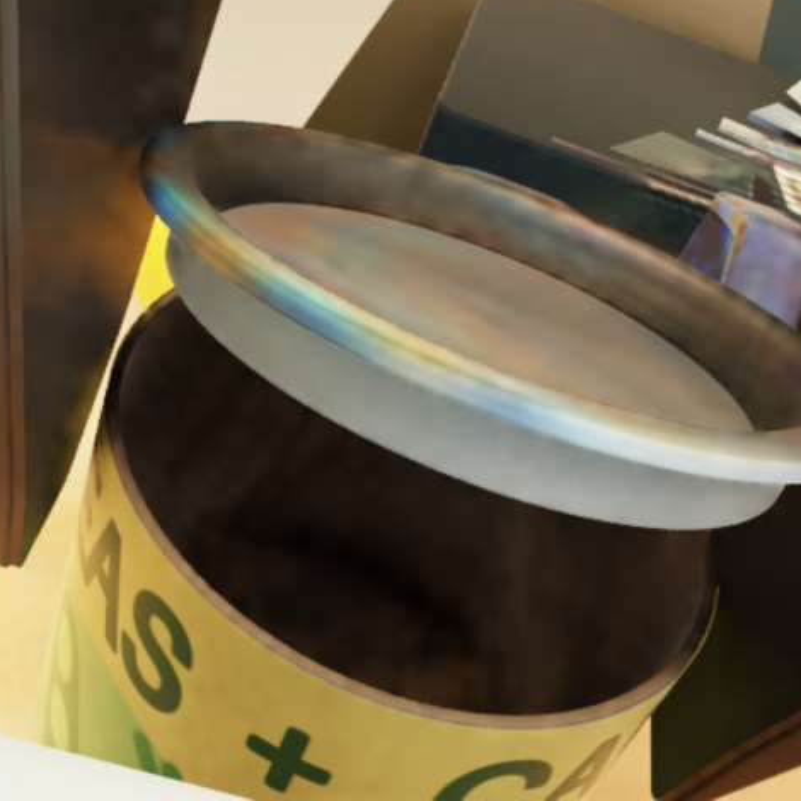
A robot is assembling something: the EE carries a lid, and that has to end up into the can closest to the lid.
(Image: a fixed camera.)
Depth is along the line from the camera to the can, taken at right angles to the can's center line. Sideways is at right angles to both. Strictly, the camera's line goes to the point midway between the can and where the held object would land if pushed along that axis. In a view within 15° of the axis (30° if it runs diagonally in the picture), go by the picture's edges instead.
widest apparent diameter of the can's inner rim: 625 px
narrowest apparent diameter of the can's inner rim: 393 px
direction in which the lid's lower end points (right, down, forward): [-0.31, 0.90, 0.30]
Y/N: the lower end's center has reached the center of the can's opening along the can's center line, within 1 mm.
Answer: no
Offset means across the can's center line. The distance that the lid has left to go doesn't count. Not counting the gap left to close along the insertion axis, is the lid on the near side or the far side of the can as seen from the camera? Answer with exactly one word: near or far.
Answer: near
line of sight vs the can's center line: 52°
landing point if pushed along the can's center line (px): [414, 451]
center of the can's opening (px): [418, 436]
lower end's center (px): [467, 334]
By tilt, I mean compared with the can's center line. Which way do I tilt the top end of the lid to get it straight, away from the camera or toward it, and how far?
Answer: Toward the camera, 13 degrees
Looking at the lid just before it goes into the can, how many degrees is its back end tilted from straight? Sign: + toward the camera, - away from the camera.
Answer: -13°
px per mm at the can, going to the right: 9.7
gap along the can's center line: 15.4 mm
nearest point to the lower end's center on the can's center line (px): [470, 320]
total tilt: 13°
